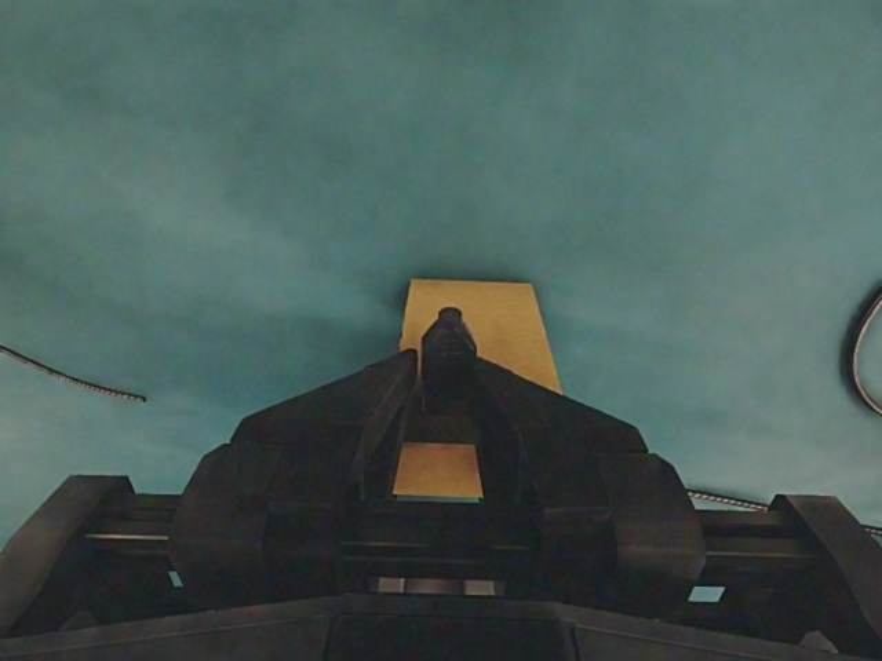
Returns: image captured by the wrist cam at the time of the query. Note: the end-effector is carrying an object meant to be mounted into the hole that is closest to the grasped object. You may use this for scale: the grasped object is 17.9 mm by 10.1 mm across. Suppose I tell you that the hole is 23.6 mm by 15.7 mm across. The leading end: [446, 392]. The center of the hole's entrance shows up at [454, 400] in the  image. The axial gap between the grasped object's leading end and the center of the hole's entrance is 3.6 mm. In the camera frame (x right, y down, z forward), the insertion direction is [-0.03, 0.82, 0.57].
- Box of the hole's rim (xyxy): [421, 385, 488, 417]
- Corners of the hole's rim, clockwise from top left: [424, 385], [485, 387], [488, 417], [421, 415]
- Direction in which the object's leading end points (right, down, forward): [-0.03, 0.80, 0.60]
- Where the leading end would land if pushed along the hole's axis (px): [446, 400]
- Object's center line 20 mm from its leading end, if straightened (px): [449, 348]

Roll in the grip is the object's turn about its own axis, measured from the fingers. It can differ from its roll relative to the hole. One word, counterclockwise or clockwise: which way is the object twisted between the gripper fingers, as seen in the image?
counterclockwise

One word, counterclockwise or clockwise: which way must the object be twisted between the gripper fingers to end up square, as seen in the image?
clockwise

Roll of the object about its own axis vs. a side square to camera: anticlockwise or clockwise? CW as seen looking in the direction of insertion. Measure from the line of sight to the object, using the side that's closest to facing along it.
Anticlockwise

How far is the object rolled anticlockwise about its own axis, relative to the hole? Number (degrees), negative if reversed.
10.4

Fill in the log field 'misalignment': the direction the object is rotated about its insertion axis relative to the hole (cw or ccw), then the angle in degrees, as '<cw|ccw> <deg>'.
ccw 10.4

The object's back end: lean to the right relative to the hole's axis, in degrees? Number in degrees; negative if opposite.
-0.2
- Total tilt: 2.2°
